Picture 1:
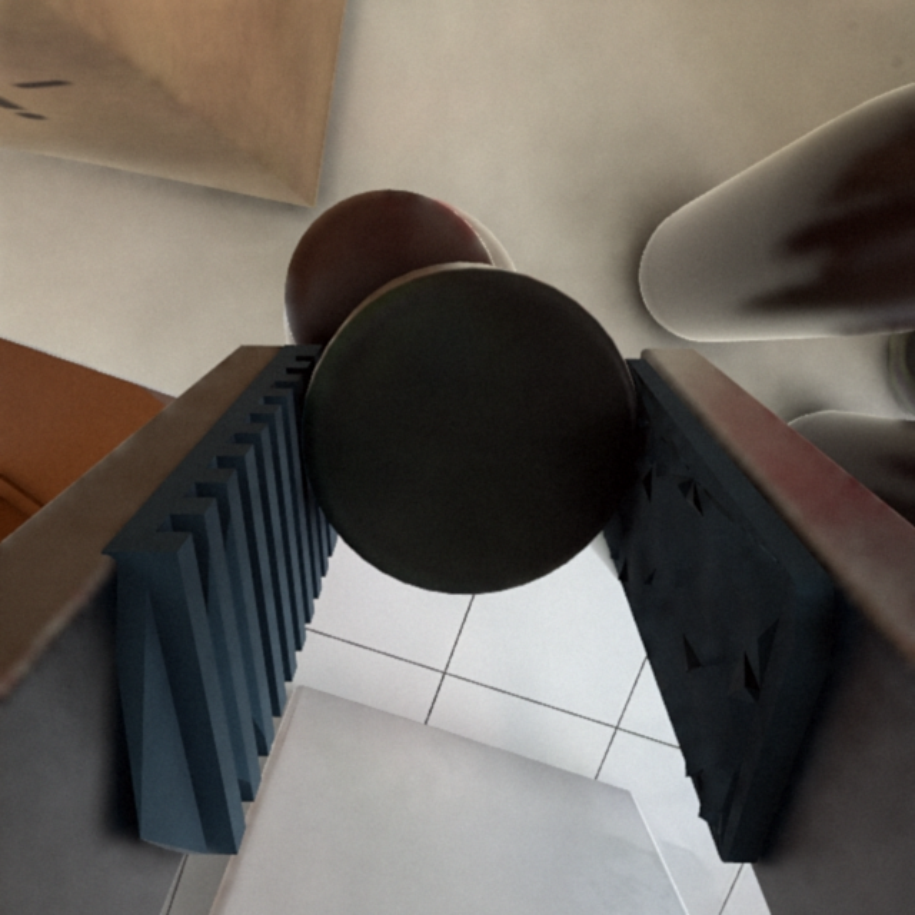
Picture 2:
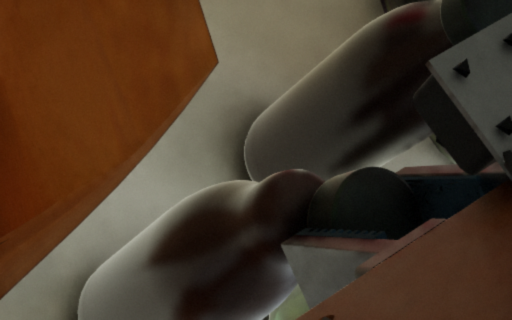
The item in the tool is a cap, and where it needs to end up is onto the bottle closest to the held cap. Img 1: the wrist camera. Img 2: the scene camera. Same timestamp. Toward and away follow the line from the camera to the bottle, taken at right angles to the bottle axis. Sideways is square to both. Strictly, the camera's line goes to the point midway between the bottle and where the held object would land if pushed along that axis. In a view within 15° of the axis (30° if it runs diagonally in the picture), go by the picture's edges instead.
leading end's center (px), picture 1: (460, 408)
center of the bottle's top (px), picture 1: (389, 298)
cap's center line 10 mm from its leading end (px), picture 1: (469, 432)
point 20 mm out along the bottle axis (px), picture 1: (374, 280)
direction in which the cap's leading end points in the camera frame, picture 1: [-0.08, -0.30, 0.95]
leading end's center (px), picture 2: (351, 226)
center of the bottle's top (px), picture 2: (304, 207)
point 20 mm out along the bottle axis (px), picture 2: (334, 188)
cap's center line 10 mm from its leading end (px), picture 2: (370, 222)
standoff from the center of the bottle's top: 3.4 mm
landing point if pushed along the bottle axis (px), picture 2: (346, 229)
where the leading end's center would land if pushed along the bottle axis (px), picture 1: (459, 405)
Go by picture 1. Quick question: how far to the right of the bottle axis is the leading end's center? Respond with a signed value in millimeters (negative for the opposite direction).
8.0
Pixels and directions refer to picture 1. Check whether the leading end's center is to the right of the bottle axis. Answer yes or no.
yes
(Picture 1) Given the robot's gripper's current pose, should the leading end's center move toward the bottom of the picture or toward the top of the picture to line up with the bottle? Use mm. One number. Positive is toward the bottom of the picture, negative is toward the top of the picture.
-12.2
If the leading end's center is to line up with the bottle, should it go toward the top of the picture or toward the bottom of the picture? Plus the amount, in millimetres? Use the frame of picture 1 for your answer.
12.2 mm up
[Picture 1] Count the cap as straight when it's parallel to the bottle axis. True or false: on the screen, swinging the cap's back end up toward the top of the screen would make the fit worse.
False
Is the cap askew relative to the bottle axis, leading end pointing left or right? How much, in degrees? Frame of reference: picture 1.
2.6° left
